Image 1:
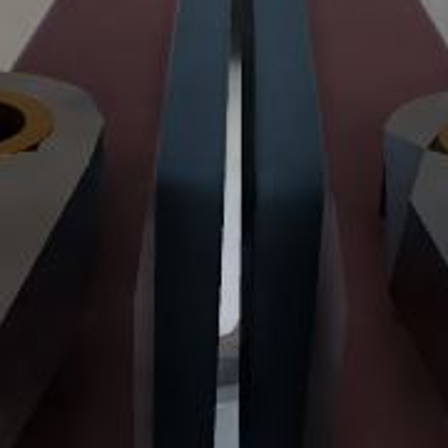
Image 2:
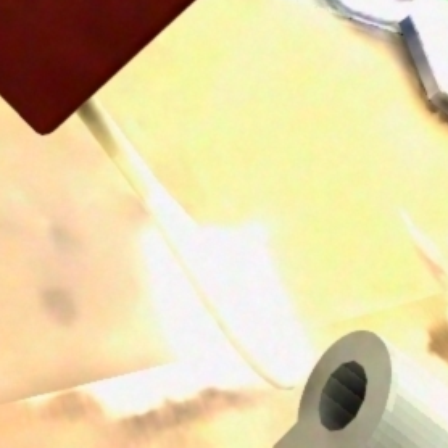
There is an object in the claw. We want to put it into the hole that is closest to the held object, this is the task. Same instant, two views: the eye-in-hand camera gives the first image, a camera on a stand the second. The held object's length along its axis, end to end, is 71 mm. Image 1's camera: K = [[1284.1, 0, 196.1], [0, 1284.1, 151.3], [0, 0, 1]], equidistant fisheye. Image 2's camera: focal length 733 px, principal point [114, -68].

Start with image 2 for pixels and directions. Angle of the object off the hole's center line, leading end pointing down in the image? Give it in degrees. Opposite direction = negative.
15

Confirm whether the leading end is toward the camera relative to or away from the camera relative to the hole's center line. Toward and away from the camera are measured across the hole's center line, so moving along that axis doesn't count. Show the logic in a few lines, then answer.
Image 2: leading end at [293, 385], hole at [342, 395]
Image 1: leading end at [220, 332], hole at [221, 371]
Let g be the gap along the axis, d the offset away from image 2's camera, and s the offset downward in image 2
s ≈ 1.9 mm
In image 2 it looks 3.9 mm out along the axis: 0.85 g + 0.53 d - 0.01 s = 3.9
In image 1 it looks 0.3 mm across the axis (right is positive): 0.76 d - 0.65 s = 0.3
Solving: g = 3.4 mm, d = 2.0 mm
So: Away

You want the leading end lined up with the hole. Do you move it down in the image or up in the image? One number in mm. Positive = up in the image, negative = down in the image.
1.9

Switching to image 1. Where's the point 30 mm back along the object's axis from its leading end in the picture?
[231, 101]

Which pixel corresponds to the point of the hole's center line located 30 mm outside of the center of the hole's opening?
[194, 110]

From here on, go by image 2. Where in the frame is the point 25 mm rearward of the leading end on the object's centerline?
[132, 169]

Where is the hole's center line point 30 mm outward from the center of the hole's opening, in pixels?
[81, 193]

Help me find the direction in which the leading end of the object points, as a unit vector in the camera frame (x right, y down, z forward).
[0.59, 0.80, 0.01]

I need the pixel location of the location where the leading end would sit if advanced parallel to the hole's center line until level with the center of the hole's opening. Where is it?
[321, 406]

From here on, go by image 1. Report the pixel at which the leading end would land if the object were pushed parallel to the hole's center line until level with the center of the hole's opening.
[223, 358]

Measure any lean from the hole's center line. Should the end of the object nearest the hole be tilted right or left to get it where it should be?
right

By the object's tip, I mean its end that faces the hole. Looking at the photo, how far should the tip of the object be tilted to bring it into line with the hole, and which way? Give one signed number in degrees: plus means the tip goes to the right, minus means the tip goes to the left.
6°
